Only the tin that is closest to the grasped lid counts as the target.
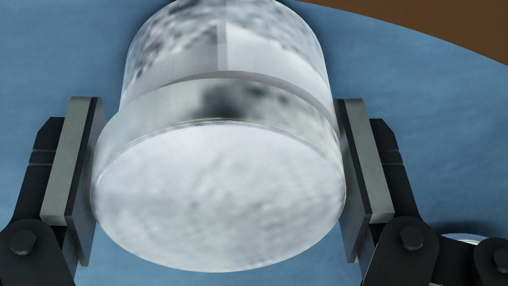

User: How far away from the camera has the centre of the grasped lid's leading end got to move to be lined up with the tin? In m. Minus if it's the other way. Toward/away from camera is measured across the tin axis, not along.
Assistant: 0.001

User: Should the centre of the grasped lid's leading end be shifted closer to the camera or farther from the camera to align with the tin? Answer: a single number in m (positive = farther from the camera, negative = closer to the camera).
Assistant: 0.001

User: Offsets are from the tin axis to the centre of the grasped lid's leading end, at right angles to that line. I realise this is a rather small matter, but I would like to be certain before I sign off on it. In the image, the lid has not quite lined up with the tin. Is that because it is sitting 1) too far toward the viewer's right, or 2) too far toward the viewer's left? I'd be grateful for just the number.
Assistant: 2

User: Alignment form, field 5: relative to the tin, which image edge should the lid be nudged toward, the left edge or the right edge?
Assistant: Right edge

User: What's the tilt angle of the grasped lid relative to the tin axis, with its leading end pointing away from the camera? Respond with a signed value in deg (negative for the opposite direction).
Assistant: -3

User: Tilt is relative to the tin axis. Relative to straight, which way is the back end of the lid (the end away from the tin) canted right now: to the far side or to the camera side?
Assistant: Far side
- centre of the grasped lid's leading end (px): [219, 169]
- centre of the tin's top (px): [228, 160]
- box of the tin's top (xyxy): [115, 71, 342, 228]
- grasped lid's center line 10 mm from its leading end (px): [219, 201]
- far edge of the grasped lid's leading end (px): [221, 237]
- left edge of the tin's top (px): [113, 163]
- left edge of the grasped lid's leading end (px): [95, 172]
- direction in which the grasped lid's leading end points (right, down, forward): [-0.05, -0.74, 0.67]
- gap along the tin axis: 0.004 m
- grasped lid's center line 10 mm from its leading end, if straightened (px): [219, 200]
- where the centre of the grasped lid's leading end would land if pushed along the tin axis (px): [219, 159]
